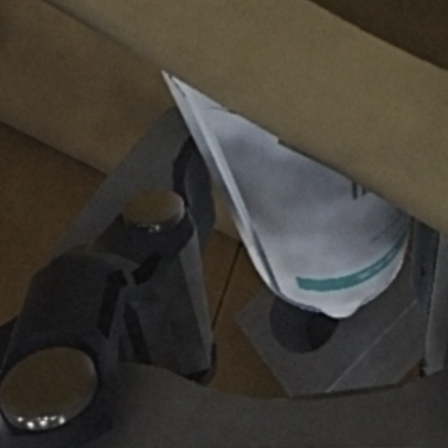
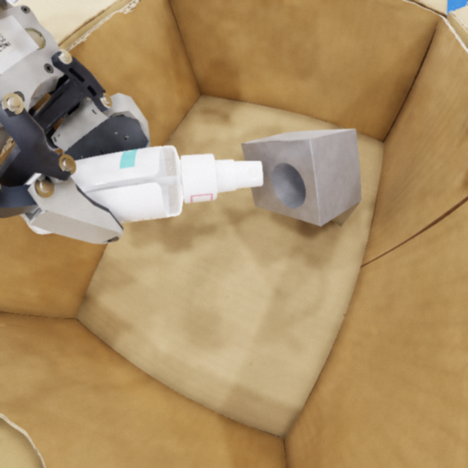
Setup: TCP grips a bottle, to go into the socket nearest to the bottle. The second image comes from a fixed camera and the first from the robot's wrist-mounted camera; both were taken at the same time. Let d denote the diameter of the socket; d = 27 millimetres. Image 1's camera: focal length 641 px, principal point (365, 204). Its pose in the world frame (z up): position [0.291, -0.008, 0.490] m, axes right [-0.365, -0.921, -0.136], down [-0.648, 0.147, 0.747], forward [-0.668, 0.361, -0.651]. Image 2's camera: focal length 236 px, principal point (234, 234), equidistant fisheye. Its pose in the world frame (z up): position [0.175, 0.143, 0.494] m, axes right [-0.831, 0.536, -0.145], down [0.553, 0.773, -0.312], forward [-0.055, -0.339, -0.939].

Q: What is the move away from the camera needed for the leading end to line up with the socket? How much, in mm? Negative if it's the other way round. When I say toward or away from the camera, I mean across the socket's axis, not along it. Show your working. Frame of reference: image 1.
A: Image 1: leading end at (339, 296), socket at (304, 313)
Image 2: leading end at (261, 173), socket at (287, 186)
Let g be the gap along the axis, d the offset away from image 1's camera, and s the offset downward in image 1
s ≈ -9.7 mm
In image 1 it looks -8.3 mm out along the axis: 0.51 g + 0.86 d + 0.04 s = -8.3
In image 2 it looks 11.2 mm out along the axis: 0.77 g - 0.01 d - 0.64 s = 11.2
Solving: g = 6.3 mm, d = -12.9 mm
Answer: 12.9
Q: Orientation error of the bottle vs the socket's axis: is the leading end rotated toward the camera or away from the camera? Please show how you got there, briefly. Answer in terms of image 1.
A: Leading end at (339, 296)
50 mm back along its center line: (329, 237)
If it were straight, that would be at (256, 255)
The difference has a component of 50.3 px toward the camera
At about 3.26 px/mm, that's 50.3 / 3.26 = 15.4 mm
Its rear end leans asin(15.4 / 50) = 18° that way, so its leading end points away from the camera
Answer: away
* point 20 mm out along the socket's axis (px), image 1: (274, 301)
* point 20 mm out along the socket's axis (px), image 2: (260, 197)
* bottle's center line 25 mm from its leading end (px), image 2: (218, 176)
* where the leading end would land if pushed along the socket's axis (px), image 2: (269, 170)
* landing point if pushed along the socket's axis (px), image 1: (347, 300)
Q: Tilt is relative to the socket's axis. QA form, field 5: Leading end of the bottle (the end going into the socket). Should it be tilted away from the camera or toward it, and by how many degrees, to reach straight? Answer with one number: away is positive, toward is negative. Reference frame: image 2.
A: 16°
